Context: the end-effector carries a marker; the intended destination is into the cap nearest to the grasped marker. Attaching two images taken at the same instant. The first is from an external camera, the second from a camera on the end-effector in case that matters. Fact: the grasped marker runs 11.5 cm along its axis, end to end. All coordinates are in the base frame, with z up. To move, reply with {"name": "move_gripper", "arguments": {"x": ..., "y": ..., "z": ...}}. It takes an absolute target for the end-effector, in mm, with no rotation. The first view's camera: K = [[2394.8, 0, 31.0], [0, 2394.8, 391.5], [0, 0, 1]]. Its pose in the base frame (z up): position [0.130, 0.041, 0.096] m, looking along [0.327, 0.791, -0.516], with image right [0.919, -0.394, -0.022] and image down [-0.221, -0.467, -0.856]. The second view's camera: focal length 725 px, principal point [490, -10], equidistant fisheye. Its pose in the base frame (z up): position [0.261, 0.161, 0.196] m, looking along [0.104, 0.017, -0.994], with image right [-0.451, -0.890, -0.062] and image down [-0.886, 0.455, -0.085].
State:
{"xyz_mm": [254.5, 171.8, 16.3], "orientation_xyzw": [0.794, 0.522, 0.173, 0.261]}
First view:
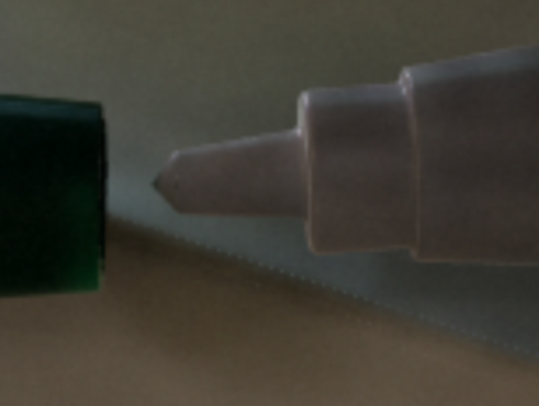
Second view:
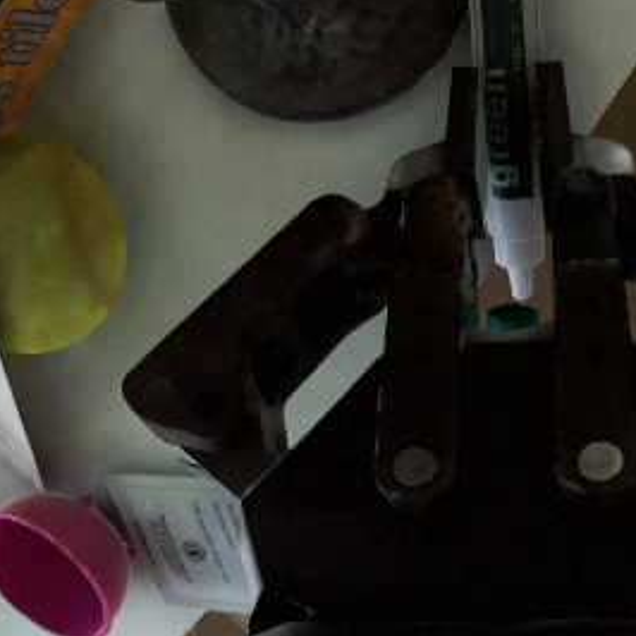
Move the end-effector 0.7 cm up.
{"name": "move_gripper", "arguments": {"x": 254.5, "y": 171.8, "z": 23.3}}
